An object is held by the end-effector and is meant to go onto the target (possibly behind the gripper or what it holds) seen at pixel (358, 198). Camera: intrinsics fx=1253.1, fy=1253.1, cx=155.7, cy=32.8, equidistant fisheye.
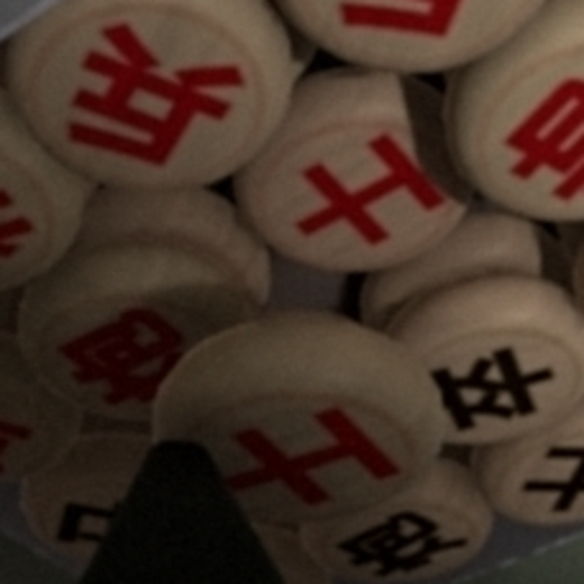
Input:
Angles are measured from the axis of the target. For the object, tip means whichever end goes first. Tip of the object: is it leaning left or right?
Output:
Right.
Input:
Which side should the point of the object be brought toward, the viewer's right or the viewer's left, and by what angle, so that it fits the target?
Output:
The viewer's left, 2°
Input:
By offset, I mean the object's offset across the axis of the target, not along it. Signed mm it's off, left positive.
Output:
7.2 mm
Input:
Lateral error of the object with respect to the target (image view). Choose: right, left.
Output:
Left
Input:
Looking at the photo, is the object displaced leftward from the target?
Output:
Yes
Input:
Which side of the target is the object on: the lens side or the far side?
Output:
the far side
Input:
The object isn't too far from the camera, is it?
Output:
Yes, it is.
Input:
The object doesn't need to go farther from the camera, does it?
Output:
No, it doesn't.
